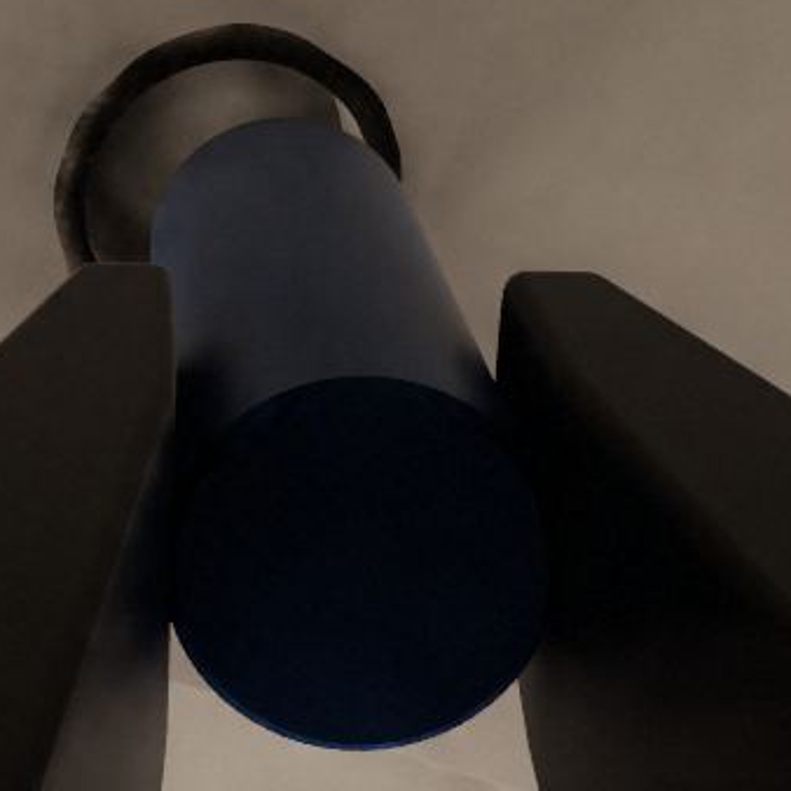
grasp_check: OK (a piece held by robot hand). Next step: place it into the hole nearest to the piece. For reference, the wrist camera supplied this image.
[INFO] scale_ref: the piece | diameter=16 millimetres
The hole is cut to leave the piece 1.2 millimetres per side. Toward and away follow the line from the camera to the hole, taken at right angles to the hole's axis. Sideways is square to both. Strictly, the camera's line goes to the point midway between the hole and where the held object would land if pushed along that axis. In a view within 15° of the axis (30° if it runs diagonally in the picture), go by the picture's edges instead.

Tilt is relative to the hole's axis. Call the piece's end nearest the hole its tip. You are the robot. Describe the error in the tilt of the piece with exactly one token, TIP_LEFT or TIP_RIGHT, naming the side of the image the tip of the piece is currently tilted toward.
TIP_RIGHT
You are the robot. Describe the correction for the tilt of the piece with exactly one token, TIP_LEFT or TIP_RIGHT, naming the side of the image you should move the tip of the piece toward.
TIP_LEFT
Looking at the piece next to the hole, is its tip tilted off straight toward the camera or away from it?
Its tip is tilted off away from the camera.
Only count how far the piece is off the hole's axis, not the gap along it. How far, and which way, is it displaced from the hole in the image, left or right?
1 mm right
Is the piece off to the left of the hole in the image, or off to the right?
It's off to the right.
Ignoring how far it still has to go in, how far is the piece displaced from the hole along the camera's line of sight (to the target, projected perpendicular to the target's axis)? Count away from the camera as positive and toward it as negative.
+1 mm
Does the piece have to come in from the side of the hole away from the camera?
Yes
